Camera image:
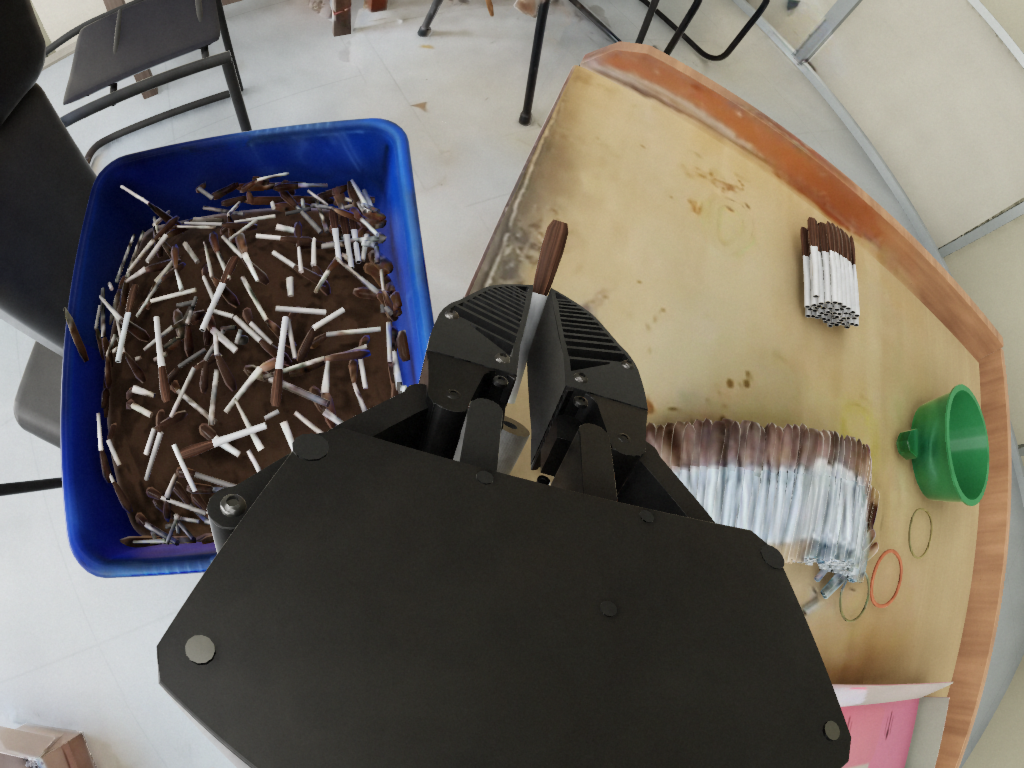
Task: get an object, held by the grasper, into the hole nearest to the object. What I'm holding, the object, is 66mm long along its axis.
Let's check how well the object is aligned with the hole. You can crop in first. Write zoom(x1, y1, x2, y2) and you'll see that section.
zoom(440, 340, 590, 490)
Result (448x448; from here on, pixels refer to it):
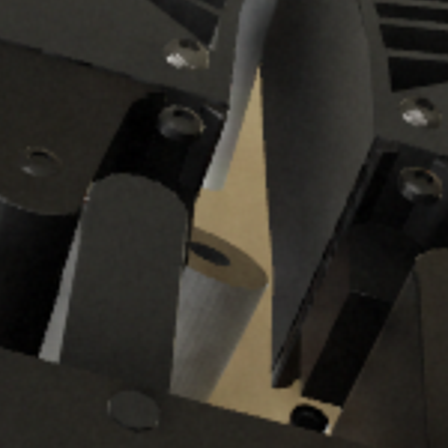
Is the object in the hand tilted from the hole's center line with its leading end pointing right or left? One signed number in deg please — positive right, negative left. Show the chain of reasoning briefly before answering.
Leading end at (205, 183)
20 mm back along its center line: (250, 25)
If it were straight, that would be at (276, 35)
The difference has a component of 28.2 px left
At about 8.53 px/mm, that's 28.2 / 8.53 = 3.3 mm
Its rear end leans asin(3.3 / 20) = 9° that way, so its leading end points right
Answer: 9
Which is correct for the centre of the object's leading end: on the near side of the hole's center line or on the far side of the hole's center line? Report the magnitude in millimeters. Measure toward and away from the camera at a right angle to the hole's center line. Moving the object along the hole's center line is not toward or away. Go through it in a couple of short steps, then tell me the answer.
Leading end at (205, 183), hole at (209, 254)
Gap along the axis ≈ 9.1 mm
Pushed straight in, it lands at (174, 248)
Its miss has a component of 10.2 px to the near side
Scale that way ≈ 2.55 px/mm
Offset = 10.2 / 2.55 = 4.0 mm
Answer: Near side, 4.0 mm
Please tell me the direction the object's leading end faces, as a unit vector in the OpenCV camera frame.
[-0.26, 0.93, 0.24]
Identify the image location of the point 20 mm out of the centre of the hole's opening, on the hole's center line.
(279, 113)
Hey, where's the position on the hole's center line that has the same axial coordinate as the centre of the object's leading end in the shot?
(240, 191)
